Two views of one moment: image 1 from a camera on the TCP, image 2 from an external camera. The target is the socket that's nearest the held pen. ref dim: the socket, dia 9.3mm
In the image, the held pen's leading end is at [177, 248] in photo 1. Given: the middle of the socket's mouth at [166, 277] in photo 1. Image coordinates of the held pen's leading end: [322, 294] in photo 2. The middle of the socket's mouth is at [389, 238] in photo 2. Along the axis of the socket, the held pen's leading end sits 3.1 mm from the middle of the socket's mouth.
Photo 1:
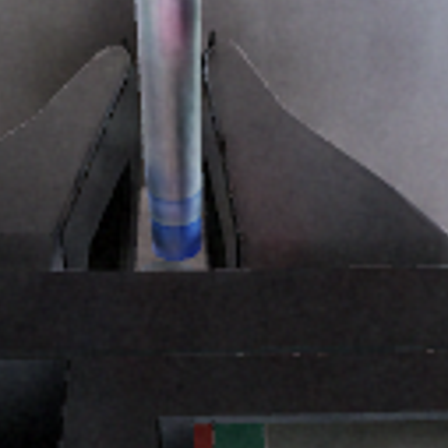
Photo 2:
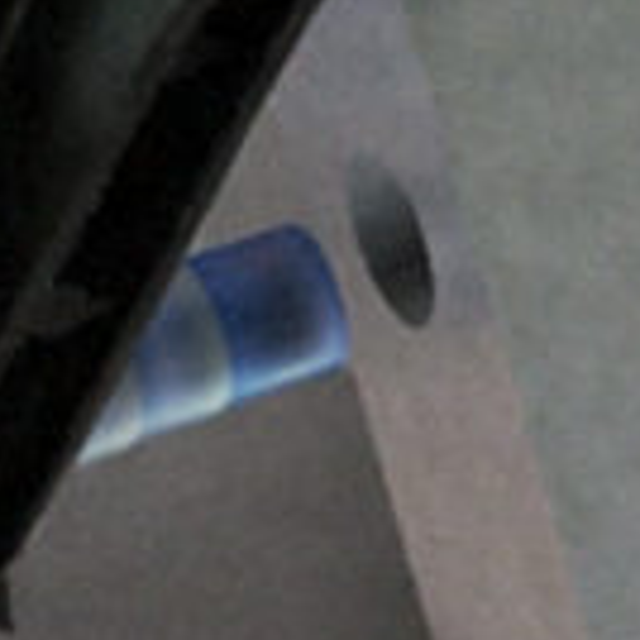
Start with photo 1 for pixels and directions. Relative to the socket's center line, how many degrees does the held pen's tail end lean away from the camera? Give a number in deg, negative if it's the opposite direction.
-2
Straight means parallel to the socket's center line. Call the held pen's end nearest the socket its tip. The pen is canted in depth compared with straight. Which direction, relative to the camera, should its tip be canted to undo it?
Toward the camera
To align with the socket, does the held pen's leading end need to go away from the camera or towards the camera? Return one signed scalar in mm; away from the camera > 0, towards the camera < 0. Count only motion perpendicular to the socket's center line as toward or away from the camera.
-3
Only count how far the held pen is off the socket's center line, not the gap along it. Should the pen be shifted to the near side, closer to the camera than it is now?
Yes
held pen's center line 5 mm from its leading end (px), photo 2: [230, 324]
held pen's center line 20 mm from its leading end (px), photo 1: [172, 135]
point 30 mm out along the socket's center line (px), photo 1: [159, 101]
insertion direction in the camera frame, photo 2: [0.89, -0.30, 0.35]
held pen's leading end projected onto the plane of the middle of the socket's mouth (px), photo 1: [177, 264]
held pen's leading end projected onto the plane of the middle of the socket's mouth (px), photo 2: [378, 274]
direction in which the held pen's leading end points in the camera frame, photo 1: [0.00, 0.80, 0.60]
